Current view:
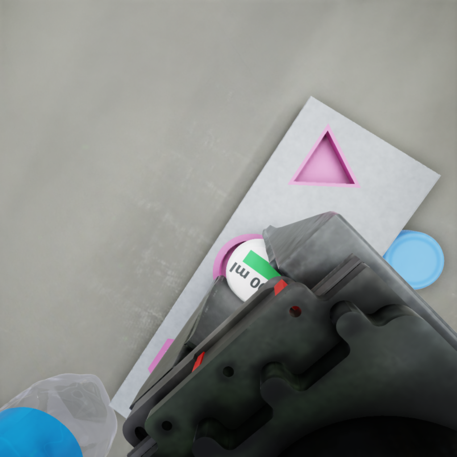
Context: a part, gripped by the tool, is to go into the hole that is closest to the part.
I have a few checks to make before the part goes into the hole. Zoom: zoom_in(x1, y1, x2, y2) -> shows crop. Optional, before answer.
zoom_in(200, 210, 350, 360)
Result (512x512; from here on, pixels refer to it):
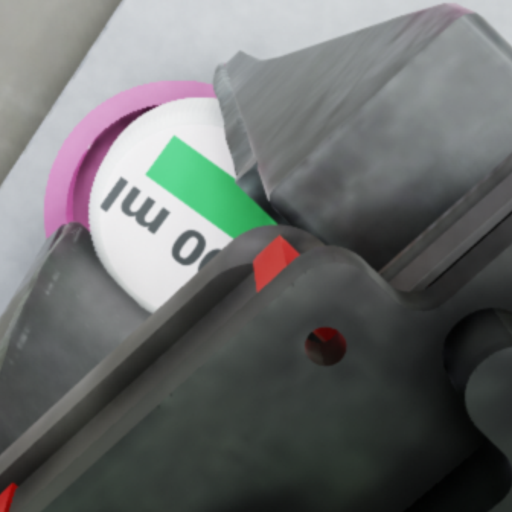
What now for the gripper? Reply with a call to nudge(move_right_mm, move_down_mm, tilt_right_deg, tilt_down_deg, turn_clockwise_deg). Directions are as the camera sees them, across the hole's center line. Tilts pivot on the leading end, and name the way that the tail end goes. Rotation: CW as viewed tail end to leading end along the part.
nudge(-4.2, 4.3, 2, -3, 0)
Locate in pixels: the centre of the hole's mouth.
(177, 215)
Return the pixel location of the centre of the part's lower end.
(202, 202)
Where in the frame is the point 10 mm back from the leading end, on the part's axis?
(198, 217)
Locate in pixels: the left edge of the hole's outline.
(66, 213)
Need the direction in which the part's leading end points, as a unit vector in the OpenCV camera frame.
[0.15, -0.10, 0.98]
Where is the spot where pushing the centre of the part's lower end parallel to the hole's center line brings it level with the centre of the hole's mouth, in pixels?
(203, 190)
